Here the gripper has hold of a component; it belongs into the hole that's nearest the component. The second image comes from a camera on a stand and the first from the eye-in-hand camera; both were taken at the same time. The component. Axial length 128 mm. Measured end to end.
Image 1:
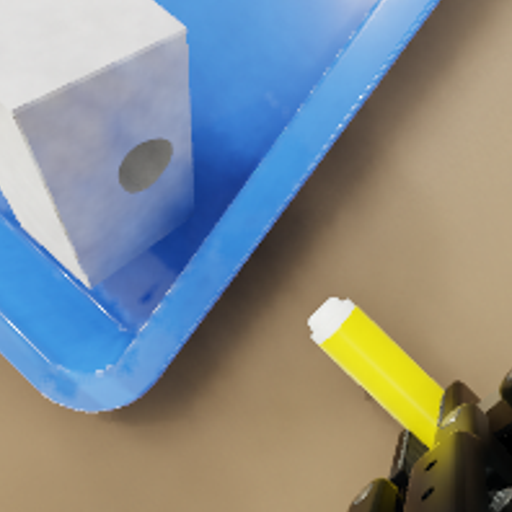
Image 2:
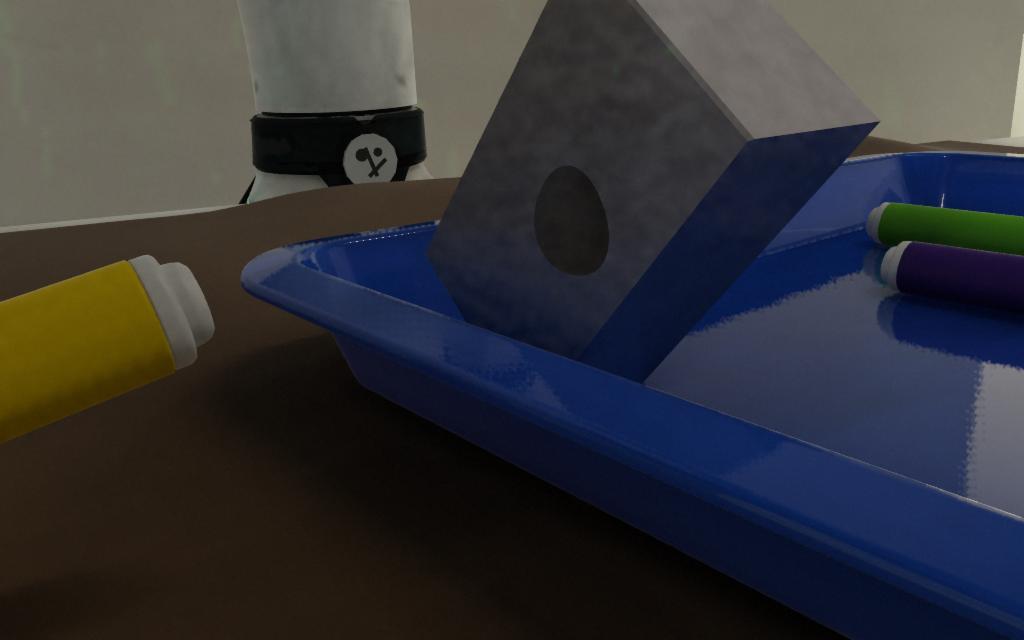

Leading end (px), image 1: (319, 309)
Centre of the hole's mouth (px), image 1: (145, 165)
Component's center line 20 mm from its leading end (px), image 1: (370, 357)
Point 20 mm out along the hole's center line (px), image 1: (194, 208)
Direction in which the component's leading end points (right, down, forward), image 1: [-0.72, -0.69, -0.11]
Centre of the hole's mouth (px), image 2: (569, 223)
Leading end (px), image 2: (200, 299)
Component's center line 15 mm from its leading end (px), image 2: (83, 343)
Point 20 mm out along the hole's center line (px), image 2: (480, 240)
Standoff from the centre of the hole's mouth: 67.2 mm
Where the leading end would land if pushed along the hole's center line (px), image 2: (576, 225)
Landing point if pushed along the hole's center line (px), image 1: (149, 161)
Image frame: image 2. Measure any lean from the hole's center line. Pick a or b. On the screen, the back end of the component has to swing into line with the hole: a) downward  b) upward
b
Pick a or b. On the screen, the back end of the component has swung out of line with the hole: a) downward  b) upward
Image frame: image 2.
a
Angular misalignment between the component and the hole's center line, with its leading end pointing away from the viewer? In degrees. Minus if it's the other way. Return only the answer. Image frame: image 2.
-8.6
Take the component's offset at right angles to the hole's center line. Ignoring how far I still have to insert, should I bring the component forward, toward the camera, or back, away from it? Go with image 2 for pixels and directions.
I should bring it back.
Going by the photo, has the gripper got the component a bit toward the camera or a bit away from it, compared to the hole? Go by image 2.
A bit toward the camera, 1.6 mm.
